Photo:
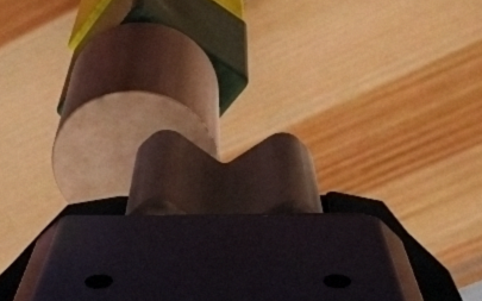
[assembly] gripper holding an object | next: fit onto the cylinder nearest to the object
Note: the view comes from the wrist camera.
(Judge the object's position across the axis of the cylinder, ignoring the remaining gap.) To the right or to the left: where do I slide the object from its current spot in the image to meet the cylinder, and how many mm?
To the left, 14.2 mm
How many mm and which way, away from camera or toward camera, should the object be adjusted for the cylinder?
6.5 mm away from the camera.
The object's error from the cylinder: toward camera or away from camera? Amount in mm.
Toward camera, 6.5 mm.
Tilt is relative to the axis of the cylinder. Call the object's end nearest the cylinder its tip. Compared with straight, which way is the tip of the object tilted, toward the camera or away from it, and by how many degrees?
Away from the camera, 7.0°
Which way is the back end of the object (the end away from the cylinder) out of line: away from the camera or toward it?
Toward it
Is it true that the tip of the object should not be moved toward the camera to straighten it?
No
